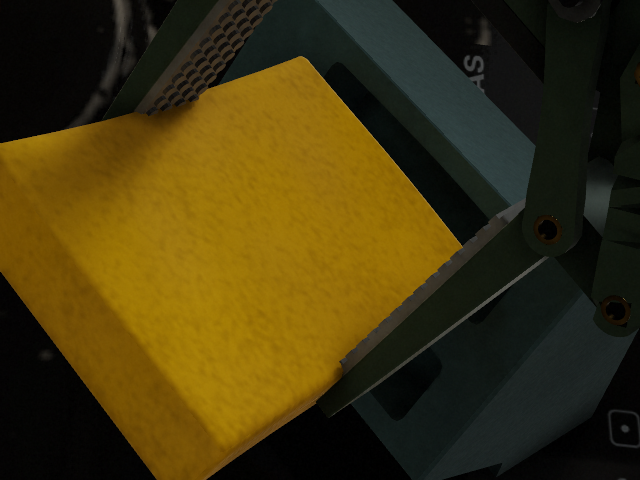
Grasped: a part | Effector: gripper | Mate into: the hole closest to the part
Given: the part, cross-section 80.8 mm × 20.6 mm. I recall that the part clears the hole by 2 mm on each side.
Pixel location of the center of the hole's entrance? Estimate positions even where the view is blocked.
(405, 187)
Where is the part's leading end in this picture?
(377, 187)
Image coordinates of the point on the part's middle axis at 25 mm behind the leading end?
(326, 210)
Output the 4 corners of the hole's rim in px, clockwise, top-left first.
(338, 55), (531, 262), (476, 328), (293, 121)
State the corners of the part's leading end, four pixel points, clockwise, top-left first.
(306, 51), (496, 281), (449, 323), (266, 98)
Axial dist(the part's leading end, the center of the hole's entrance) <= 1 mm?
no
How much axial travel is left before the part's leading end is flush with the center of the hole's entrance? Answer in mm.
13 mm
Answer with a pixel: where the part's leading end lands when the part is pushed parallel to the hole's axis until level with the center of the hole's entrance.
(405, 187)
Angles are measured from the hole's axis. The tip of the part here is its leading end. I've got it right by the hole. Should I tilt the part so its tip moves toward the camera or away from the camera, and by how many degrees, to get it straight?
Tip toward the camera, 4°
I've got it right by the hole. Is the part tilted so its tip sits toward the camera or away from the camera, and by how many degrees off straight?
Tip away from the camera, 4°
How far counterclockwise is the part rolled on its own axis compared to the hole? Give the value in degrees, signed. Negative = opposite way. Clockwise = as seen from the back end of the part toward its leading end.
-10
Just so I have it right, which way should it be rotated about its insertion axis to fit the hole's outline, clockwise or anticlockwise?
Anticlockwise
